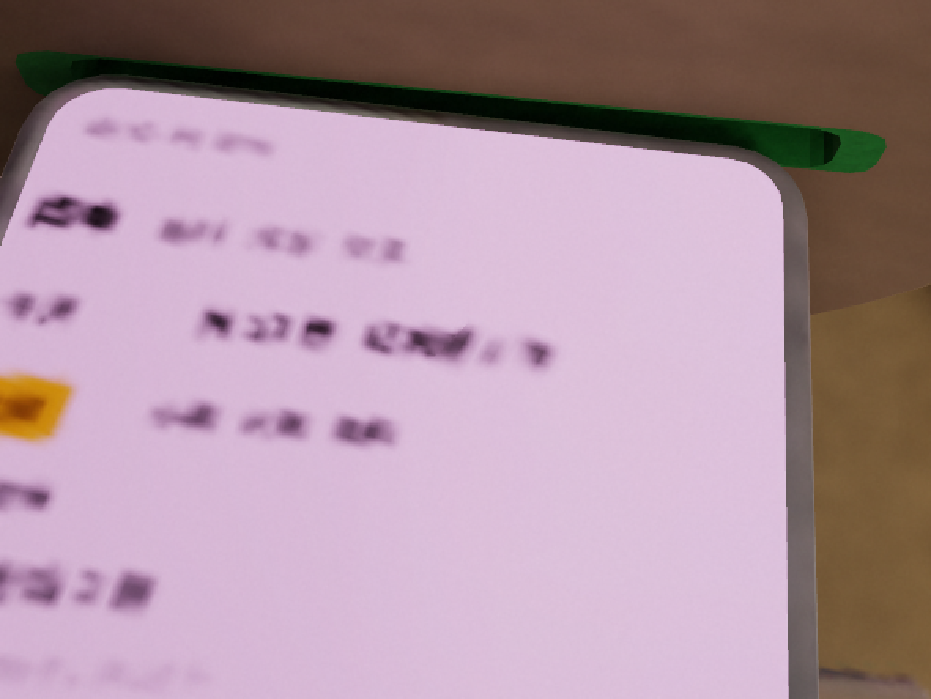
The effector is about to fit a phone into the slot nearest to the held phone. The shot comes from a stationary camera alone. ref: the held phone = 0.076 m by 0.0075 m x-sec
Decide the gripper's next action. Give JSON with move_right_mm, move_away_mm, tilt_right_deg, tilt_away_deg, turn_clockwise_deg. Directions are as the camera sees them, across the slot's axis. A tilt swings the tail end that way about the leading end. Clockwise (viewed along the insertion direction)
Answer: {"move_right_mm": 3.0, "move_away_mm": 0.8, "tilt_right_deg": 2, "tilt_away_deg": 13, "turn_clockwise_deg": 0}
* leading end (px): (440, 125)
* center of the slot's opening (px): (472, 115)
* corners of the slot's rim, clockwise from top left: (63, 55), (847, 132), (827, 168), (83, 99)
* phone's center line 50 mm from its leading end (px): (356, 597)
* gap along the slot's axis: 1.9 mm
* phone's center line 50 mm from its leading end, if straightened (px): (374, 636)
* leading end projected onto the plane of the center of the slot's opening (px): (442, 108)
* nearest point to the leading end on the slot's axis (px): (470, 132)
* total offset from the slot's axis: 3.2 mm
